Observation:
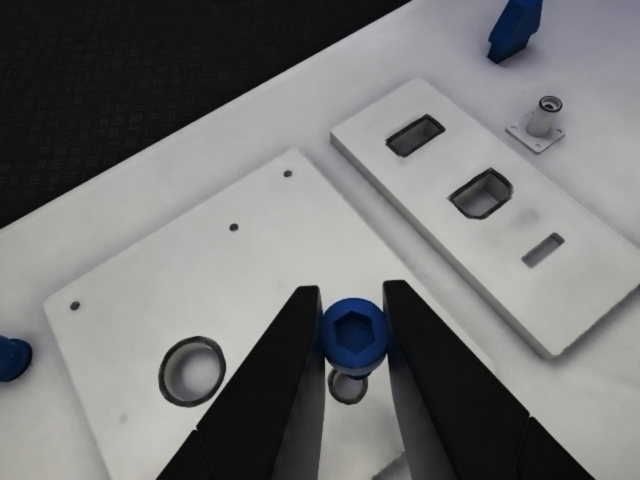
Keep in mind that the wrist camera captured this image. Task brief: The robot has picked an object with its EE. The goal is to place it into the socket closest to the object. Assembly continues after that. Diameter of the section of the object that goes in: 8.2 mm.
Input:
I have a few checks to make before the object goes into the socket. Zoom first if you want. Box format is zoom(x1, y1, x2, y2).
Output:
zoom(320, 320, 440, 440)
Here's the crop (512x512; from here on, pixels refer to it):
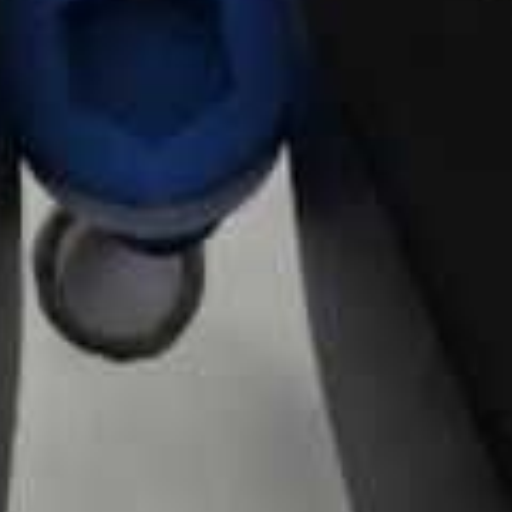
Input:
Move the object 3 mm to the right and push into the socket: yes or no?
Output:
No. That move goes the wrong way. Shift the object 3 mm to the left. Then push it straight in.
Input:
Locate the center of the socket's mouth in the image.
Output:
(118, 266)
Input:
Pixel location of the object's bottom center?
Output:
(158, 179)
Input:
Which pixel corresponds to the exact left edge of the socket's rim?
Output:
(54, 267)
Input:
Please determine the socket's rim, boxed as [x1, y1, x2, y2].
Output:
[55, 201, 181, 332]
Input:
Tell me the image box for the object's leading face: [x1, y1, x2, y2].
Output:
[83, 104, 232, 256]
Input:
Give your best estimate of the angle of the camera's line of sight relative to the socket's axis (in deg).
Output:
8.0°
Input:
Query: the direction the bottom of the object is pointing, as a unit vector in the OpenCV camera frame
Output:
[0.10, 0.46, 0.88]
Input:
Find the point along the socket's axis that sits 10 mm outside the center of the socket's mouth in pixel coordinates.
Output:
(115, 244)
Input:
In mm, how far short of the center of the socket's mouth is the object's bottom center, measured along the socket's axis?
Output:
Can't tell exactly from nearly end-on: probably 24 to 38 mm. A side view would settle it.
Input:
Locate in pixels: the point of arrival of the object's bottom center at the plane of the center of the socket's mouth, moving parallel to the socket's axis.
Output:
(156, 262)
